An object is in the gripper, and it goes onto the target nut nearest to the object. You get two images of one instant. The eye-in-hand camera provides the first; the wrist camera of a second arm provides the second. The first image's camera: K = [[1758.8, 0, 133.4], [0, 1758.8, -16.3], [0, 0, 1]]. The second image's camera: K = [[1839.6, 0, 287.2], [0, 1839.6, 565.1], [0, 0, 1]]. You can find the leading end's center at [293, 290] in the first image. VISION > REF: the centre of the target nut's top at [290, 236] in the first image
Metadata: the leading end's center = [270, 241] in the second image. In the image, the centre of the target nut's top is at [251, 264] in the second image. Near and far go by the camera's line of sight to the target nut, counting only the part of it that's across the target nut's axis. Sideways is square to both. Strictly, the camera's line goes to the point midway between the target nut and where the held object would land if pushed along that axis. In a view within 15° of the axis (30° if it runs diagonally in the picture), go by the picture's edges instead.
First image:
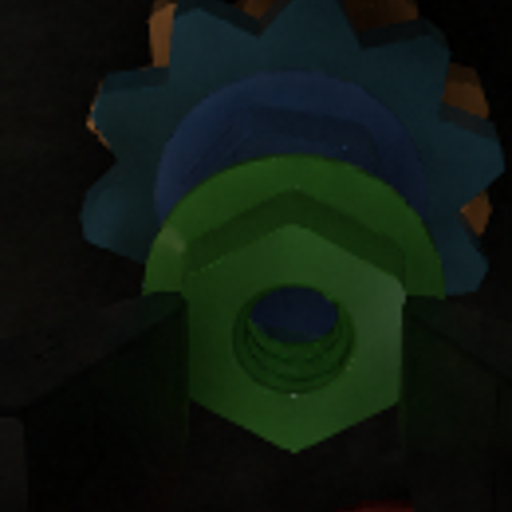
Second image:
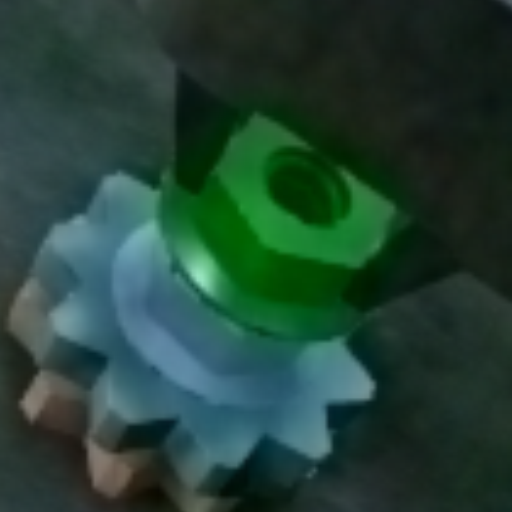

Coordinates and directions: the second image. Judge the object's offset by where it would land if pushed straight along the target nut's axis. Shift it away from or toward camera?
Away
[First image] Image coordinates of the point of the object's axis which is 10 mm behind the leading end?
[293, 330]
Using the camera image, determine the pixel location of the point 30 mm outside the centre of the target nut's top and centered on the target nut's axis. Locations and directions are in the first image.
[292, 352]
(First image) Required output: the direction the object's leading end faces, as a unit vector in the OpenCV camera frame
[0.09, -0.27, 0.96]
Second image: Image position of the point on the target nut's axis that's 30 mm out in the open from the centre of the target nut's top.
[347, 128]
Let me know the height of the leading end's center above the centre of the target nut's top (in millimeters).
8.6 mm
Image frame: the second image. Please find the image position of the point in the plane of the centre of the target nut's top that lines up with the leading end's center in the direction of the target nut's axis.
[244, 277]
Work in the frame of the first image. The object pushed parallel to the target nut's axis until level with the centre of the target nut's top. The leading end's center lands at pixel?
[293, 259]
